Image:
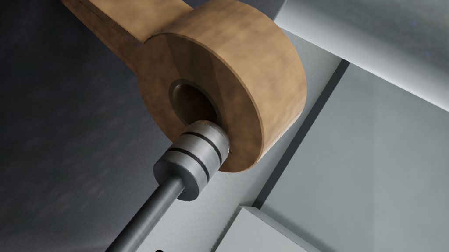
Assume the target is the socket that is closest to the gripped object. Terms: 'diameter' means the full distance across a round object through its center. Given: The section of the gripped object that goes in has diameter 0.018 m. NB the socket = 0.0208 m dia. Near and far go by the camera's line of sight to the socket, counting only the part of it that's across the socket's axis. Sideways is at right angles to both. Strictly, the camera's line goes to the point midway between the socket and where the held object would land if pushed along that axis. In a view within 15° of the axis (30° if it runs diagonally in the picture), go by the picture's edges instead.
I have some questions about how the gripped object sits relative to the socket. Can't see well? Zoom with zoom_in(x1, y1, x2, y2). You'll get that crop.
zoom_in(80, 2, 330, 252)
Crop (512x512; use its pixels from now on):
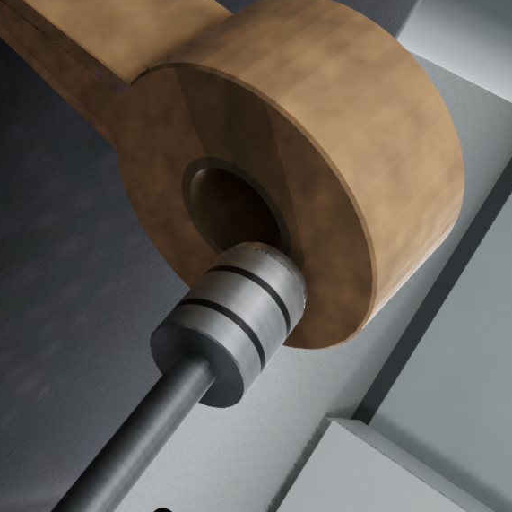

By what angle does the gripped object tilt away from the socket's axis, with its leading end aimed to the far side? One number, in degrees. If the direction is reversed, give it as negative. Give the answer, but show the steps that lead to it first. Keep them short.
If it were straight, the gripped object would be seen about 57° from end-on
It's seen about 50° from end-on
Its tail end leans 57 - 50 = 7° to the near side, so its leading end points to the far side
Answer: 7

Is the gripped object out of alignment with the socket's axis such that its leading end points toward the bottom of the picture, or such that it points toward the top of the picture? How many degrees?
up, 7°
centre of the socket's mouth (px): [234, 218]
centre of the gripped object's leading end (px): [267, 277]
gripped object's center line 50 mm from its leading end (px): [100, 490]
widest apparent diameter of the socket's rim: 117 px
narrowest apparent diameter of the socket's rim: 65 px
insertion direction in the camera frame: [0.60, -0.55, 0.58]
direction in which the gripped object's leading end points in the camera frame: [0.45, -0.58, 0.68]
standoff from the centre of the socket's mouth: 2.6 mm
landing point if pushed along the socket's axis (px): [276, 269]
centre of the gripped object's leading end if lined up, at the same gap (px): [225, 226]
